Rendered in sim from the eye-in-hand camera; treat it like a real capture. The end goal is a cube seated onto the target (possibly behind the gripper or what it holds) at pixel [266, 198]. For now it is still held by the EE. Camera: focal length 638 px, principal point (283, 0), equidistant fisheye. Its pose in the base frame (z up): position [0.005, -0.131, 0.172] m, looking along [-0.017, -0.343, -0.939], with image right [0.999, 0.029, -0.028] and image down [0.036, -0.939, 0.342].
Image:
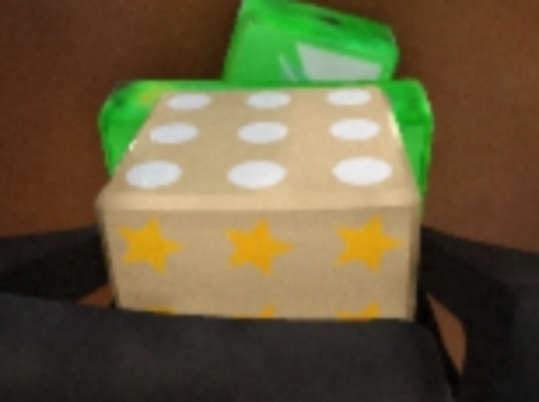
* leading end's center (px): (276, 187)
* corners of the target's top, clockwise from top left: (100, 120), (432, 120), (415, 259), (126, 256)
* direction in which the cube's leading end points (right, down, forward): [0.04, -0.20, 0.98]
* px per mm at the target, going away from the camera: 3.0
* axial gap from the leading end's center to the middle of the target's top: 5.3 mm
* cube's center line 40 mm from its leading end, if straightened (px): (268, 304)
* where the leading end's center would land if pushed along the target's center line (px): (277, 174)

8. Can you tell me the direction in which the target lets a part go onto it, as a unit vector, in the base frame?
[0.00, 0.00, -1.00]

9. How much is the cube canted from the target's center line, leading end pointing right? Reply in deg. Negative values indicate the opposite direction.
+1.0

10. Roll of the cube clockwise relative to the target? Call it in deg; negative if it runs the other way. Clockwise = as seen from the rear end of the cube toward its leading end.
-1.8

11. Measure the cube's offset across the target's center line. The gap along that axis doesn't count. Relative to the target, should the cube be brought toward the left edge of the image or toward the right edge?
It should be brought toward the left edge.

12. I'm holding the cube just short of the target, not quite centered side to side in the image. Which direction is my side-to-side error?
Rightward.

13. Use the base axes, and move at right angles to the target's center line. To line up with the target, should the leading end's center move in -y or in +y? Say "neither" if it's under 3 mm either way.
-y

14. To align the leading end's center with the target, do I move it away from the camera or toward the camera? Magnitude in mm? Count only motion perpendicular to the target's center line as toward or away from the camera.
away, 8.1 mm

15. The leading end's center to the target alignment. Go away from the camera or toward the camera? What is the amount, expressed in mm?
away, 8.1 mm

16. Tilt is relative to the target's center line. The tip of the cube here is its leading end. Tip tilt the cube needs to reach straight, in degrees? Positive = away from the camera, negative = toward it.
-8.2°

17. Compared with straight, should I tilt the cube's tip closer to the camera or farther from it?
Closer to the camera.

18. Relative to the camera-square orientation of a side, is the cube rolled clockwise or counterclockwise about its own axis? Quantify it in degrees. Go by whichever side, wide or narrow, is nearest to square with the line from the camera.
counterclockwise, 7.6°

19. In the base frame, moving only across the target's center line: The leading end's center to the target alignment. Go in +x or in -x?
-x

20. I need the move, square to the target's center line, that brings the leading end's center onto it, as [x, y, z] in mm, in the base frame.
[-2.7, -8.0, 0.0]
